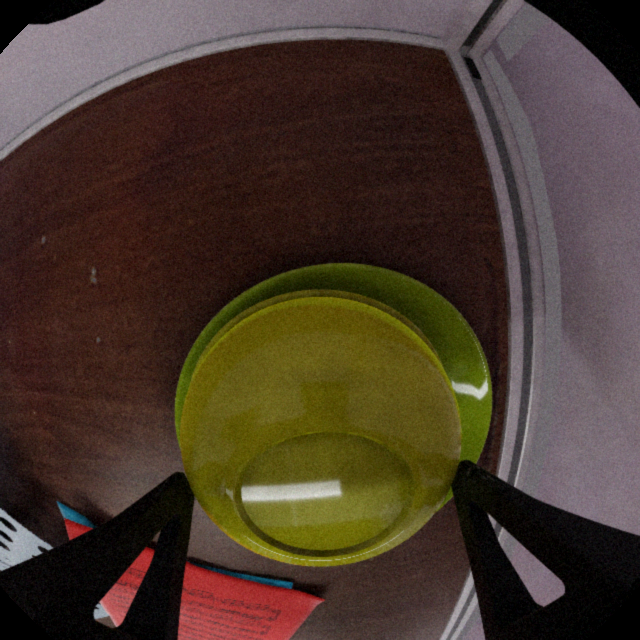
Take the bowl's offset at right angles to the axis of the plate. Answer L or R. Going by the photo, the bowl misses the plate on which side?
L

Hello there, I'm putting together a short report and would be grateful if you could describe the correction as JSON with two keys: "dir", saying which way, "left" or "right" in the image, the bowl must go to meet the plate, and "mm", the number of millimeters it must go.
{"dir": "right", "mm": 8}

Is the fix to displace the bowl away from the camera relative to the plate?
Yes
